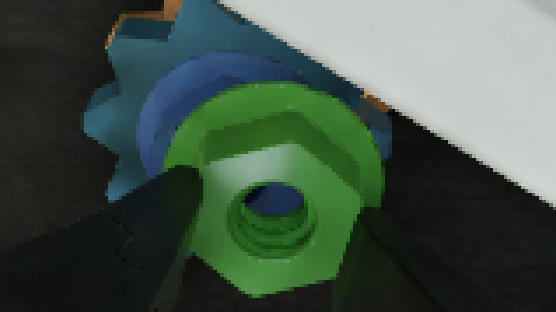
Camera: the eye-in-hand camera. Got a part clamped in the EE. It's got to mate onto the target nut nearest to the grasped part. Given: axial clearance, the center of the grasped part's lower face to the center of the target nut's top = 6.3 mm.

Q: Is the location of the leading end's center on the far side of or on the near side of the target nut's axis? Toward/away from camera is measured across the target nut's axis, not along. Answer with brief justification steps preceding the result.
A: Leading end at [272, 177], target nut at [228, 177]
Gap along the axis ≈ 6.3 mm
Pushed straight on, it lands at [275, 156]
Its miss has a component of 27.5 px to the near side
Scale that way ≈ 5.38 px/mm
Offset = 27.5 / 5.38 = 5.1 mm
Final answer: near side
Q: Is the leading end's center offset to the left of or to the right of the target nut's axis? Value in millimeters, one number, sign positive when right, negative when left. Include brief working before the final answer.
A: Leading end at [272, 177], target nut at [228, 177]
Gap along the axis ≈ 6.3 mm
Pushed straight on, it lands at [275, 156]
Its miss has a component of 43.6 px right
Scale that way ≈ 6.2 px/mm
Offset = 43.6 / 6.2 = 7.0 mm
Final answer: 7.0
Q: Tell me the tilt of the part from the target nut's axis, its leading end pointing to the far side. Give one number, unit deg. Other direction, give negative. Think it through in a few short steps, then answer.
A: If it were straight, the part would be seen about 32° from end-on
It's seen about 31° from end-on
Its rear end leans 32 - 31 = 1° to the near side, so its leading end points to the far side
Final answer: 1
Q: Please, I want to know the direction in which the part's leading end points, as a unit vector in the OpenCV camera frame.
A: [0.02, -0.37, 0.93]
